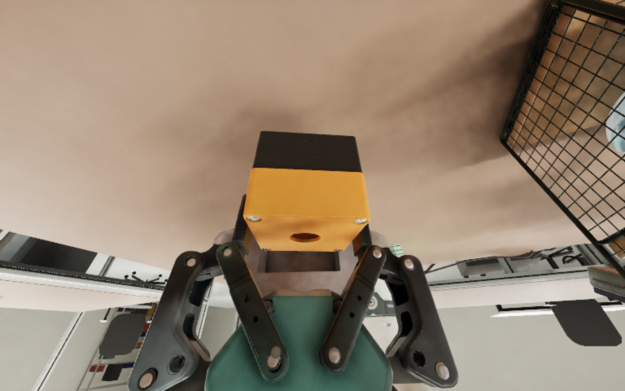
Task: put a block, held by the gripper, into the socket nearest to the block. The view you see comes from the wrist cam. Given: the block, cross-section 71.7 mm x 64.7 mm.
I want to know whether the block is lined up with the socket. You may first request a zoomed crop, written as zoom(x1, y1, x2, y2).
zoom(180, 70, 400, 290)
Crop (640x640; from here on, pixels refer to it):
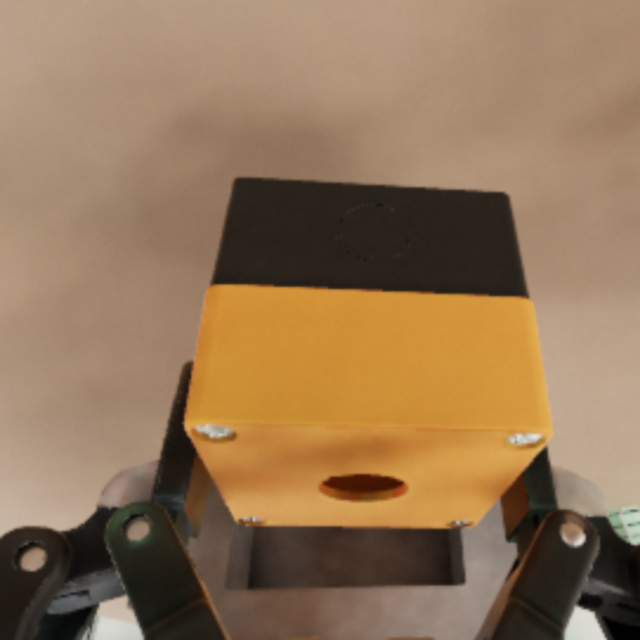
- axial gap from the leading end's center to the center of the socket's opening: 24 mm
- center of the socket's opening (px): (347, 483)
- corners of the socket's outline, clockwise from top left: (249, 400), (448, 397), (466, 584), (223, 590)
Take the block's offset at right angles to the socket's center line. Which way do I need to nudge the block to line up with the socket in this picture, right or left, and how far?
Left, 5 mm
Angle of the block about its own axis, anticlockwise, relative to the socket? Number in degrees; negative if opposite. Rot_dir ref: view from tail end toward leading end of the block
-0.5
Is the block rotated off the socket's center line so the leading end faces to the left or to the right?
left
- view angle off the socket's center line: 24.2°
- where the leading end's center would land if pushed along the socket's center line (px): (360, 461)
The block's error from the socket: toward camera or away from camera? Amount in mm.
Away from camera, 8 mm.
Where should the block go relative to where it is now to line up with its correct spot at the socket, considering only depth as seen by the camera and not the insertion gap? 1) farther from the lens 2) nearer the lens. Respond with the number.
2
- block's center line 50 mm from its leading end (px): (367, 350)
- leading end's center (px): (358, 428)
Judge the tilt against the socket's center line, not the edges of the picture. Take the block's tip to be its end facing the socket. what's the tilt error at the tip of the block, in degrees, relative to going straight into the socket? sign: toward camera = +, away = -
-6.5°
